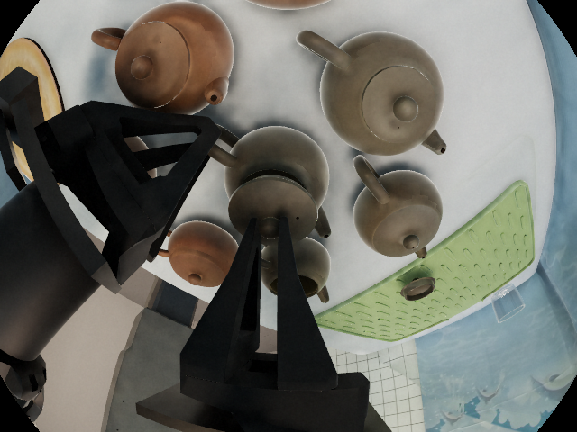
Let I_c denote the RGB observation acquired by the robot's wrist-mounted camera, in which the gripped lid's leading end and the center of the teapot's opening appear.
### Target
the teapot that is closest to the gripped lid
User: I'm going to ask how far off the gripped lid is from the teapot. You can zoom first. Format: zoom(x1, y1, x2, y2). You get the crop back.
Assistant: zoom(220, 100, 380, 260)
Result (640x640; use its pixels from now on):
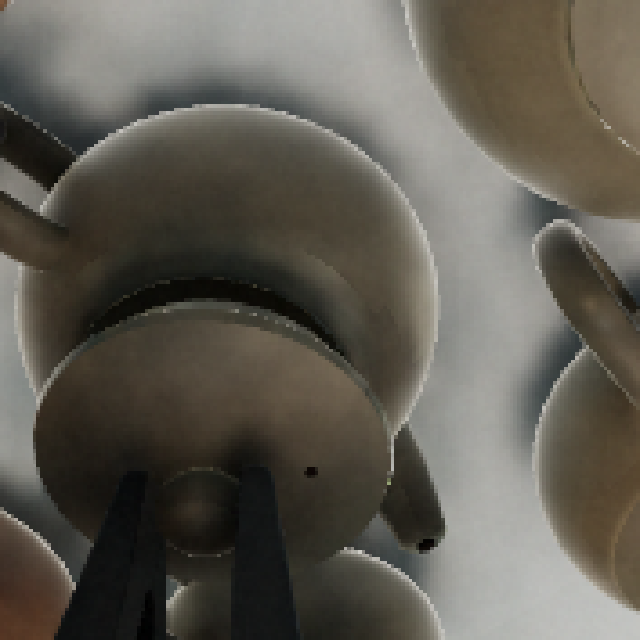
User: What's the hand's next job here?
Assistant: Shift the gripped lid 1.0 mm left and 3.9 mm away from the camera. Then slide it straight in.
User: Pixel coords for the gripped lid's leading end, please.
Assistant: [216, 419]
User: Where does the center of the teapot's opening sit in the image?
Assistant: [212, 402]
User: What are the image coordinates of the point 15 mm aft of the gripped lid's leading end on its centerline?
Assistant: [206, 490]
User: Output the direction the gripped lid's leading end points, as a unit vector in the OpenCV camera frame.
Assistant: [0.04, -0.68, 0.73]
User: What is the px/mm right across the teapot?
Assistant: 6.3
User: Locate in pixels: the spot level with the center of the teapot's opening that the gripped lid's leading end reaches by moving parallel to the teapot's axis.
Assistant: [221, 384]
